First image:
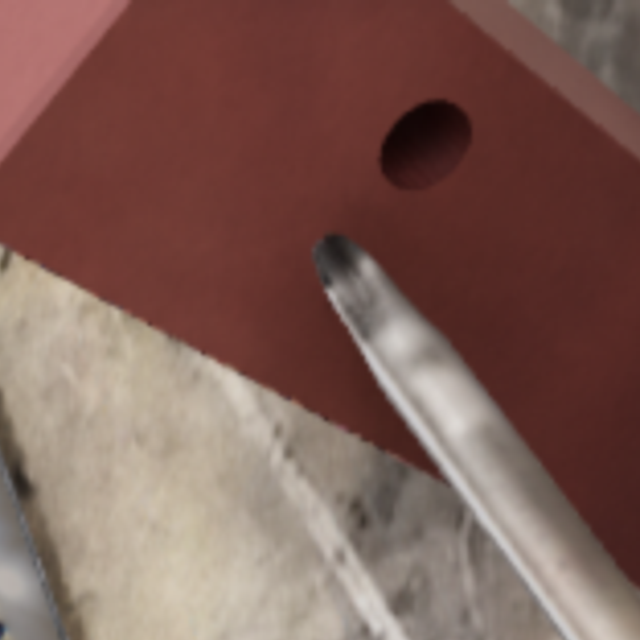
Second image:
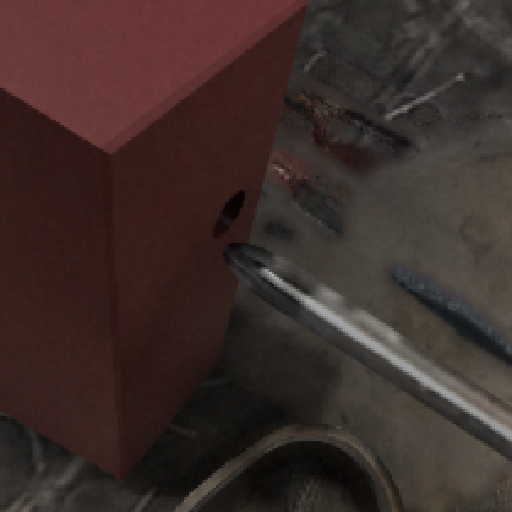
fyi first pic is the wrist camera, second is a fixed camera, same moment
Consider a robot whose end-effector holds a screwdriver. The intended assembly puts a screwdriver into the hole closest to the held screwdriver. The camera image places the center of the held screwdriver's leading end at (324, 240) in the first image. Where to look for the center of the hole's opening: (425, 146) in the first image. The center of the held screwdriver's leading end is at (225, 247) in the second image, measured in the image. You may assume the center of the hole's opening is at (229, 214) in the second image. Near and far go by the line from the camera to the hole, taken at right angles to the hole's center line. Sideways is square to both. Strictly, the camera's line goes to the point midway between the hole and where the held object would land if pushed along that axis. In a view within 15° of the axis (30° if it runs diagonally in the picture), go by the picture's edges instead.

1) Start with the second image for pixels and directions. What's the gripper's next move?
Move the screwdriver 3.5 mm up in the image and 9.4 mm away from the camera. Then guide it straight in.
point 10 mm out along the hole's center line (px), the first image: (498, 231)
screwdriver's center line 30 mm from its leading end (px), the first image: (542, 542)
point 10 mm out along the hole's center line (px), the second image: (297, 256)
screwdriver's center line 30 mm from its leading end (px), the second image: (449, 394)
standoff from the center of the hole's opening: 4.2 mm
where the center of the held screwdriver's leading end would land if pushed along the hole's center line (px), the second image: (192, 227)
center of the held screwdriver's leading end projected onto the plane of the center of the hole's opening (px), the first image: (295, 204)

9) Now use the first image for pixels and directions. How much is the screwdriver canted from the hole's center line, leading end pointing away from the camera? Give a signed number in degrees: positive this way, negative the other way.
-1
